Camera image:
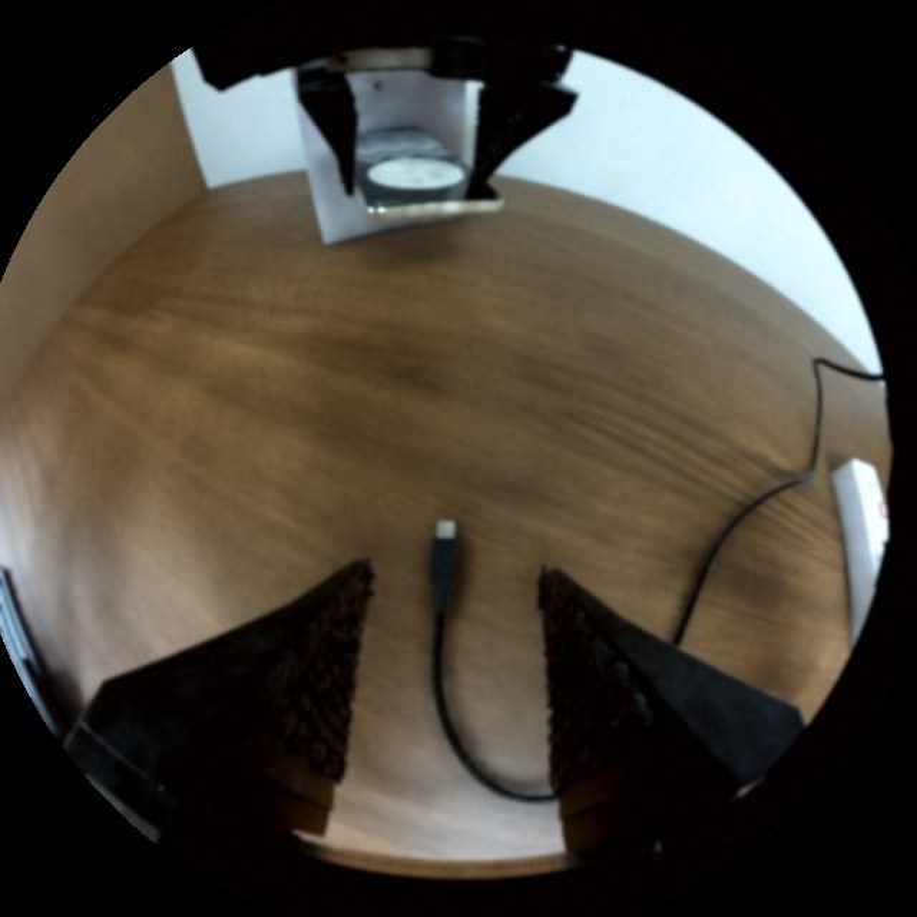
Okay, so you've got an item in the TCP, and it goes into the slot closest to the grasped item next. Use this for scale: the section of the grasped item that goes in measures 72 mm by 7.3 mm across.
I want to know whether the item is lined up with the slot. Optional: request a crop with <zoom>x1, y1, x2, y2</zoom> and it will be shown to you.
<zoom>240, 40, 460, 260</zoom>
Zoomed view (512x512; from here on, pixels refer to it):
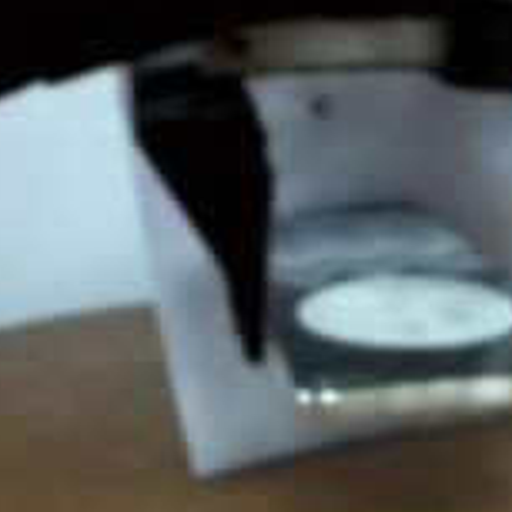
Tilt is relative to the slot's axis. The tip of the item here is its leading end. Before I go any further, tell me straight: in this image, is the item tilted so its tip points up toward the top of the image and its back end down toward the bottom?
Yes
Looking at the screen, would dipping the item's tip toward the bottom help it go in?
Yes
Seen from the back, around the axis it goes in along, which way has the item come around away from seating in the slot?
Clockwise
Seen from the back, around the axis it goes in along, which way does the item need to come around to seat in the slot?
Counterclockwise
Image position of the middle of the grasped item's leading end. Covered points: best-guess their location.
x=326, y=221
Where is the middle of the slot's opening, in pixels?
x=330, y=221
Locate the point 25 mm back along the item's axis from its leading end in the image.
x=339, y=235
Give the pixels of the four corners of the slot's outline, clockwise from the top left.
x=226, y=229, x=429, y=199, x=429, y=220, x=230, y=250
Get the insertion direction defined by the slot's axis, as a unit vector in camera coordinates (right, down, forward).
[-0.35, -0.85, 0.40]
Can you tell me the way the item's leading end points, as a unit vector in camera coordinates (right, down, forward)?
[-0.34, -0.89, 0.31]
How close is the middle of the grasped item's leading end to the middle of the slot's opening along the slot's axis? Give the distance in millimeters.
Unclear from nearly end-on: probably 0 to 26 mm. A look from the side would help.
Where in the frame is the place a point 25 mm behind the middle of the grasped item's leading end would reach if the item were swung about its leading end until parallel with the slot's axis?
x=339, y=229
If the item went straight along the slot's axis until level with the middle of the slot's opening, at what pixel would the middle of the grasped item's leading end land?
x=326, y=221
